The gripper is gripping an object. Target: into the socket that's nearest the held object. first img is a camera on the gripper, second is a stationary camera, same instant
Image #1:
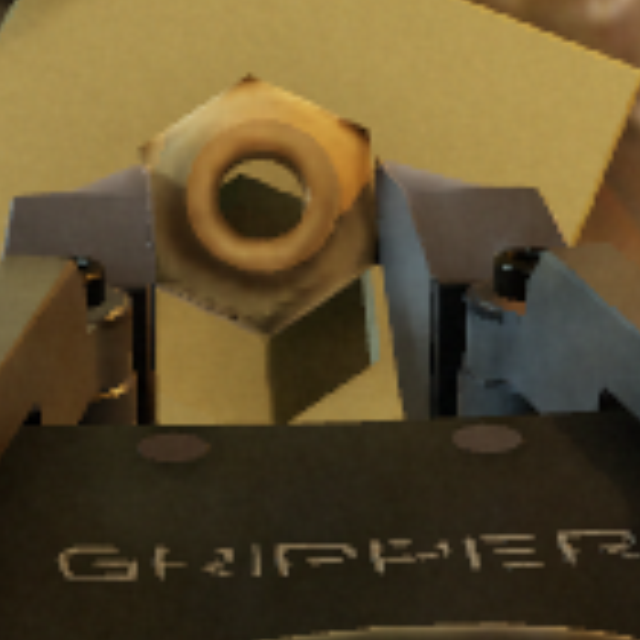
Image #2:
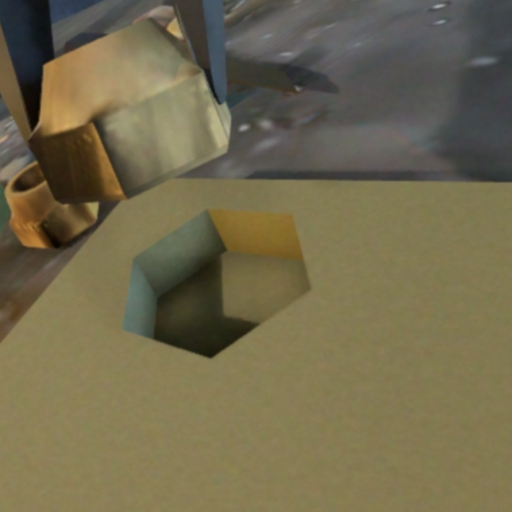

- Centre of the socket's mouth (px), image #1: (252, 303)
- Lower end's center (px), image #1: (255, 214)
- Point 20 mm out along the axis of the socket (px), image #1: (257, 246)
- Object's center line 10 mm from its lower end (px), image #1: (259, 204)
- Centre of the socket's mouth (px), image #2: (208, 271)
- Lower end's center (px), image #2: (147, 164)
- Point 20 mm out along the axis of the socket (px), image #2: (158, 174)
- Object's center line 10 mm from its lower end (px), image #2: (120, 98)
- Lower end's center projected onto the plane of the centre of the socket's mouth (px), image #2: (209, 281)
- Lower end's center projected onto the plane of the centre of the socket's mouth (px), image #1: (249, 284)
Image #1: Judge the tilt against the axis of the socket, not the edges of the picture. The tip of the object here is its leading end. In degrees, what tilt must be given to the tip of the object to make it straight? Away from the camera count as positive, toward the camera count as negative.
-14°
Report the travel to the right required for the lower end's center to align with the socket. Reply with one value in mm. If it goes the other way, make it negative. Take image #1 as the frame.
0.5
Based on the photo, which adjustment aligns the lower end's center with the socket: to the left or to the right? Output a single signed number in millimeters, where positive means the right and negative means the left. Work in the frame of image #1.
0.5
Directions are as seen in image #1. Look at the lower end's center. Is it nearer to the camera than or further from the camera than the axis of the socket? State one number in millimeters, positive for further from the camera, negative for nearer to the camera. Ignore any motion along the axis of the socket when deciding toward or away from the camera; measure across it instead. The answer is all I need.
2.4
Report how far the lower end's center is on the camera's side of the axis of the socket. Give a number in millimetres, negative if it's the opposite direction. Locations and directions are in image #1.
-2.4
